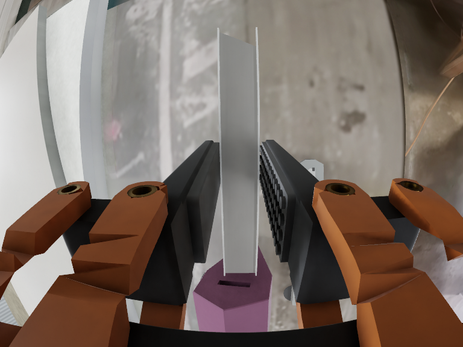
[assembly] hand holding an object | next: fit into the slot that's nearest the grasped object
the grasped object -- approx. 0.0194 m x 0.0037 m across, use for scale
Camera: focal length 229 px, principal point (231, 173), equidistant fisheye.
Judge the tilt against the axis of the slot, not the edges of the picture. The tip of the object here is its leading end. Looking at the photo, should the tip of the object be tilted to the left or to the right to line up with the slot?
To the right.
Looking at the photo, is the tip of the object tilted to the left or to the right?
To the left.
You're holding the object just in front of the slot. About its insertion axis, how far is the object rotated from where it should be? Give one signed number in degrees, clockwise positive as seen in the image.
-11.6°
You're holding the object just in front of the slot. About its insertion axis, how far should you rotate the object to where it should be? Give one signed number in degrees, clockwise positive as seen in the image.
+11.6°
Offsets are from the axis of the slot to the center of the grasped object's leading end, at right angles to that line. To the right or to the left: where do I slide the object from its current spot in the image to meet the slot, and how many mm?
To the left, 4.1 mm
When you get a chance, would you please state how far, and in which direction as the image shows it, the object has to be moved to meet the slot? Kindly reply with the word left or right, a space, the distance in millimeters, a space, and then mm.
left 4.1 mm
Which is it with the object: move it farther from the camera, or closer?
Move it farther from the camera, 4.4 mm.
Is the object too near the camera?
Yes
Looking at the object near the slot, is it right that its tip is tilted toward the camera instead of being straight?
No
